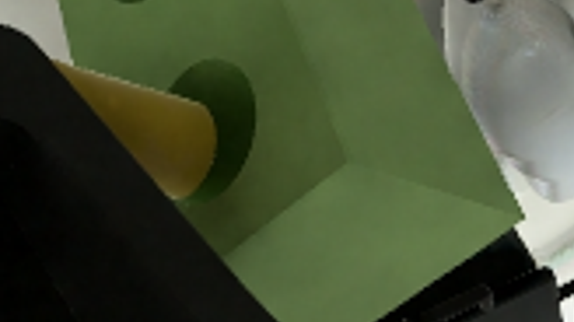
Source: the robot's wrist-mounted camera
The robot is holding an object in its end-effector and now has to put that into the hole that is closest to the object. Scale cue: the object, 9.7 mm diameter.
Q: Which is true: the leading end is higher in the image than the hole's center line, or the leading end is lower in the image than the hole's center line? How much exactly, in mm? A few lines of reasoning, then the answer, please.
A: Leading end at [189, 150], hole at [201, 130]
Gap along the axis ≈ 2.8 mm
Pushed straight in, it lands at [208, 156]
Its miss has a component of 23.0 px toward the bottom of the picture
Scale that way ≈ 9.82 px/mm
Offset = 23.0 / 9.82 = 2.3 mm
Final answer: Lower, 2.3 mm
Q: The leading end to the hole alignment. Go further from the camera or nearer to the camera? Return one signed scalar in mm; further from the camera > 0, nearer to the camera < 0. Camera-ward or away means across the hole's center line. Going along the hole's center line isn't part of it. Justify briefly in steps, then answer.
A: Leading end at [189, 150], hole at [201, 130]
Gap along the axis ≈ 2.8 mm
Pushed straight in, it lands at [208, 156]
Its miss has a component of 13.9 px nearer to the camera
Scale that way ≈ 6.54 px/mm
Offset = 13.9 / 6.54 = 2.1 mm
Final answer: 2.1
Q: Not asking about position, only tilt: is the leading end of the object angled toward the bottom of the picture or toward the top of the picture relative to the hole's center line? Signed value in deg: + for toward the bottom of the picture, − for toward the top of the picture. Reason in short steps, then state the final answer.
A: Leading end at [189, 150]
10 mm back along its center line: [108, 130]
If it were straight, that would be at [114, 129]
The difference has a component of 2.2 px toward the bottom of the picture
At about 10.72 px/mm, that's 2.2 / 10.72 = 0.2 mm
Its back end leans asin(0.2 / 10) = 1° that way, so its leading end points toward the top of the picture
Final answer: -1
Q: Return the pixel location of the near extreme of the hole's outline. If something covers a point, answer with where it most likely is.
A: [252, 144]
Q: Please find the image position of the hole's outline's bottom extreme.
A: [180, 203]
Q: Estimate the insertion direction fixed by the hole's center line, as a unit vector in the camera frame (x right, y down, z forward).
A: [0.67, 0.34, 0.66]
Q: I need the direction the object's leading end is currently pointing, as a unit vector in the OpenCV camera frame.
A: [0.73, 0.32, 0.60]
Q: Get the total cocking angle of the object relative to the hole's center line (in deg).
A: 4 deg
